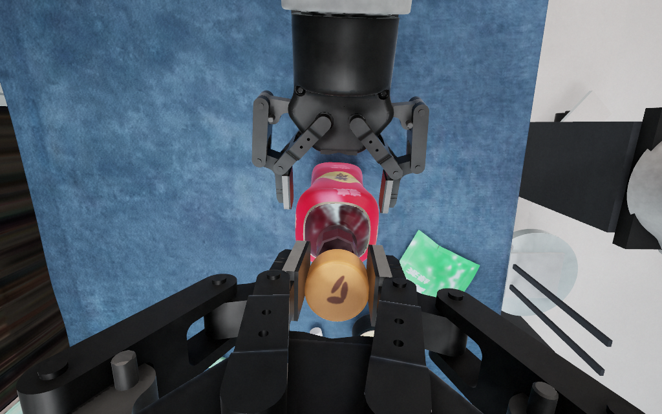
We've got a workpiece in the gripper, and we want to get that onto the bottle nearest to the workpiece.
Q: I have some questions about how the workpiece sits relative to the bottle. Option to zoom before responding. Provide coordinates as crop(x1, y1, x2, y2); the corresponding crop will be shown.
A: crop(250, 220, 380, 350)
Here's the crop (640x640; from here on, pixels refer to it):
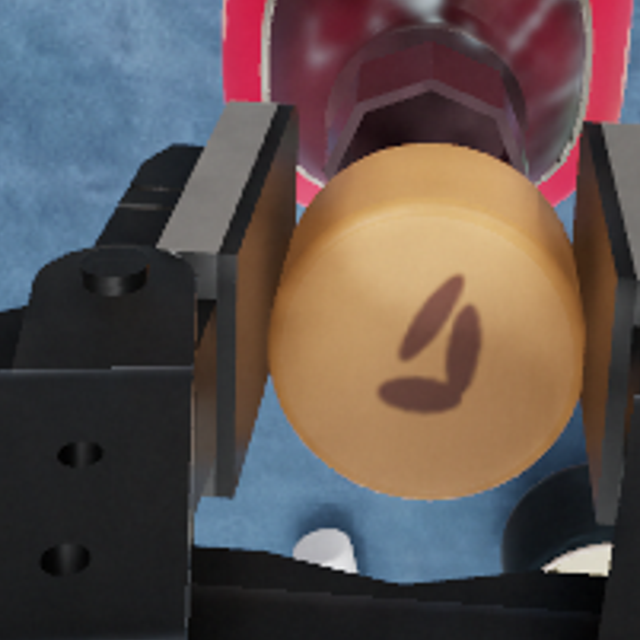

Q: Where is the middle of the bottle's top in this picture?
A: [426, 175]

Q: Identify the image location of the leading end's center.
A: [430, 283]

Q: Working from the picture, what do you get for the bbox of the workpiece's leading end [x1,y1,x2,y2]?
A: [285, 142, 576, 419]

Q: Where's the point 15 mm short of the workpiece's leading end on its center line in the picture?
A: [427, 343]

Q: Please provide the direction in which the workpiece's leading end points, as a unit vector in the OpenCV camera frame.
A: [0.04, -0.16, 0.99]

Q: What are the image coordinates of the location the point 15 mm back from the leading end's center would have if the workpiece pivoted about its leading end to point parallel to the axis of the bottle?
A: [430, 358]

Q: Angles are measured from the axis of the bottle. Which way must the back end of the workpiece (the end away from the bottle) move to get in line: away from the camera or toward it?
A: Away from the camera

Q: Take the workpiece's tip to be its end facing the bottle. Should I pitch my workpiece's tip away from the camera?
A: No.

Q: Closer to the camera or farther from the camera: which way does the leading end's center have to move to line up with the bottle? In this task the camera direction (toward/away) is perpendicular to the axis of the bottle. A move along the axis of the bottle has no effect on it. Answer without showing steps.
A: Farther

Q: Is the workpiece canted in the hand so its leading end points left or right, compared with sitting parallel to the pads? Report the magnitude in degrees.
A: Left, 1°
